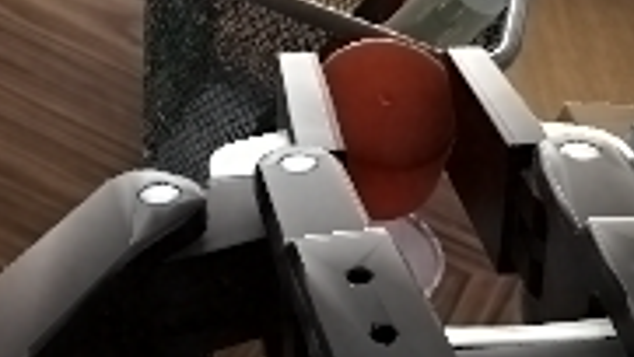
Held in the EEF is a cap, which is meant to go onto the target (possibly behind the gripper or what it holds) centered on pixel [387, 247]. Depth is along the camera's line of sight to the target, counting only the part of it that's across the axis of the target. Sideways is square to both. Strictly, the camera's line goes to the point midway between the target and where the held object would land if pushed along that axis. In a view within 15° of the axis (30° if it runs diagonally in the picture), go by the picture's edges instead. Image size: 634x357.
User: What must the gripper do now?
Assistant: Swing the cap's rear end 4° right and 18° away from the camera, pivoting on its leading end. Move the cap 10.5 mm right and 1.1 mm toward the camera. Then push it straight on.
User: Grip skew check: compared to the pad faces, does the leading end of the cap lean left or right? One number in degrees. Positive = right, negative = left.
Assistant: -1
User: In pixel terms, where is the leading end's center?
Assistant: (370, 157)
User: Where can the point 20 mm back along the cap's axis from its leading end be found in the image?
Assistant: (385, 102)
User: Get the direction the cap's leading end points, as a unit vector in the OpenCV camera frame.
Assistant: [0.00, 0.57, 0.82]
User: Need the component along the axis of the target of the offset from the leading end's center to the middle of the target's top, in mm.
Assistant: 18.7 mm
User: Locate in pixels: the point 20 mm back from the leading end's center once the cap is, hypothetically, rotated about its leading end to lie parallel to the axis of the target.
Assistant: (406, 82)
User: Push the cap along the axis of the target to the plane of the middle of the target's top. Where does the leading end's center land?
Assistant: (341, 218)
